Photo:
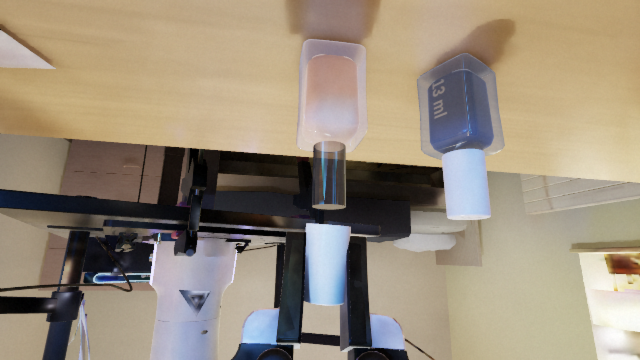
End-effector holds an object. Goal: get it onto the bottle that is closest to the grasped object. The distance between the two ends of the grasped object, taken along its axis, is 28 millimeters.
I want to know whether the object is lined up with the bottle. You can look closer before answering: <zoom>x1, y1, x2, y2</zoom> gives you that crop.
<zoom>240, 160, 410, 330</zoom>
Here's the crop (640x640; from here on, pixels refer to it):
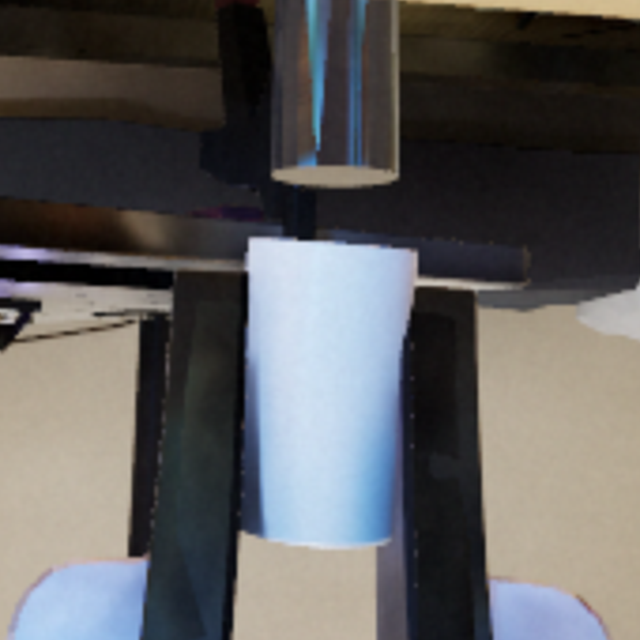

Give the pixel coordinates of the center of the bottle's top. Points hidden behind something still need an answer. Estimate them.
(334, 177)

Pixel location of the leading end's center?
(333, 245)

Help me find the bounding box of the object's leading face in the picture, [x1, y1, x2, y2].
[249, 238, 418, 252]

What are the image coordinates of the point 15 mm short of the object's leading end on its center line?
(322, 397)

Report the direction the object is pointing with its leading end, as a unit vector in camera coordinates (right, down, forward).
[0.08, -0.98, 0.17]

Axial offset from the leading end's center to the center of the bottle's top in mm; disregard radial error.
7.1 mm

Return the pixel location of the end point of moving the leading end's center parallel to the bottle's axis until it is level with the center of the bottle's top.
(334, 176)

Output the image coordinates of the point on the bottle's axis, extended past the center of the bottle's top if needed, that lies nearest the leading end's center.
(334, 245)

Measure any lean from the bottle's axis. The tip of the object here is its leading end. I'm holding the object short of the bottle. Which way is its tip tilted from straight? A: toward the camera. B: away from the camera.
A

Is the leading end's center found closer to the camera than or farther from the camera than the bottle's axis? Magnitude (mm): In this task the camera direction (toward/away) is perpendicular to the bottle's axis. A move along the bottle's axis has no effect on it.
Unclear from this view: somewhere between 3.0 mm closer and 8.0 mm farther. A closer look or another angle would help.

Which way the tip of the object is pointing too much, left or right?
It points too much to the right.

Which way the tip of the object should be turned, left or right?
It should be turned to the left.
